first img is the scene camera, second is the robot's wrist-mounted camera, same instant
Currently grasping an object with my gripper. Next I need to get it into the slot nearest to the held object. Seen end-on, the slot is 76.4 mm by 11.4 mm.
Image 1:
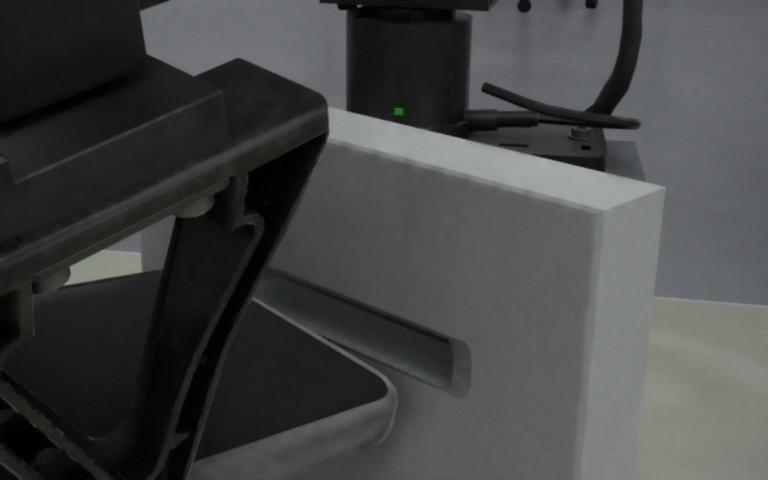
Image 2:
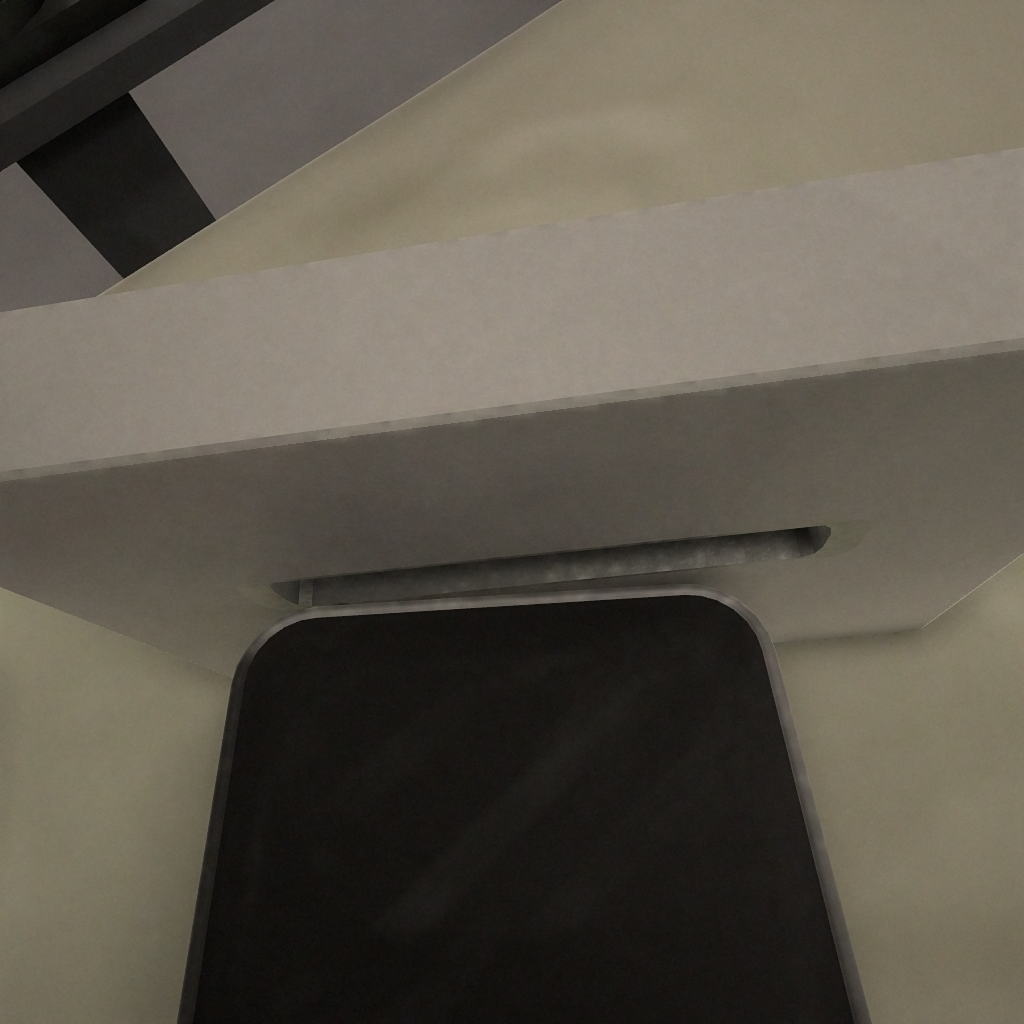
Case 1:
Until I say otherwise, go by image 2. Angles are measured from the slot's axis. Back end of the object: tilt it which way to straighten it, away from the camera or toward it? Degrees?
Away from the camera, 7.1°
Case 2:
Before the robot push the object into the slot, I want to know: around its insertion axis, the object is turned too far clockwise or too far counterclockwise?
Too far clockwise
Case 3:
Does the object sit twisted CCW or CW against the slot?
It sits twisted 7.2° CW.
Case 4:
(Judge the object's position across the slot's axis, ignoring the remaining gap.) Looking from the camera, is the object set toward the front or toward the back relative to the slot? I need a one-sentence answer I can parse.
It is set toward the back.
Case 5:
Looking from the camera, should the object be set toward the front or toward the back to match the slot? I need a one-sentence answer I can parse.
It should be set toward the front.
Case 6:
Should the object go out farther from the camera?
No
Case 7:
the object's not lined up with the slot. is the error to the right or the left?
to the left
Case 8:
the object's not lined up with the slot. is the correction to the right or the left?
to the right
